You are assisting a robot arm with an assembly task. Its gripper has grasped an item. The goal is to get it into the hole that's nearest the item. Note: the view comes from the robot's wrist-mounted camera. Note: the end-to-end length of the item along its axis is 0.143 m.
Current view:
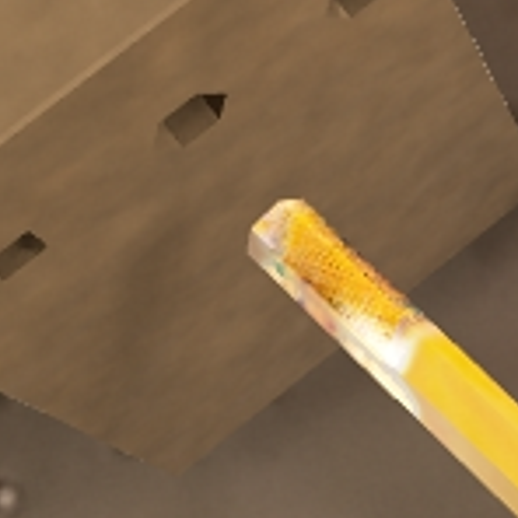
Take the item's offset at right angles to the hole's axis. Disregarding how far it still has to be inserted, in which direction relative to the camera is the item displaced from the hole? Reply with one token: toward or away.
away

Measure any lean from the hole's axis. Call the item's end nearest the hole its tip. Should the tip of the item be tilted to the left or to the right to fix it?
The tip should be tilted to the right.

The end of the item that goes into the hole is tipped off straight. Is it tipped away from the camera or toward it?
away
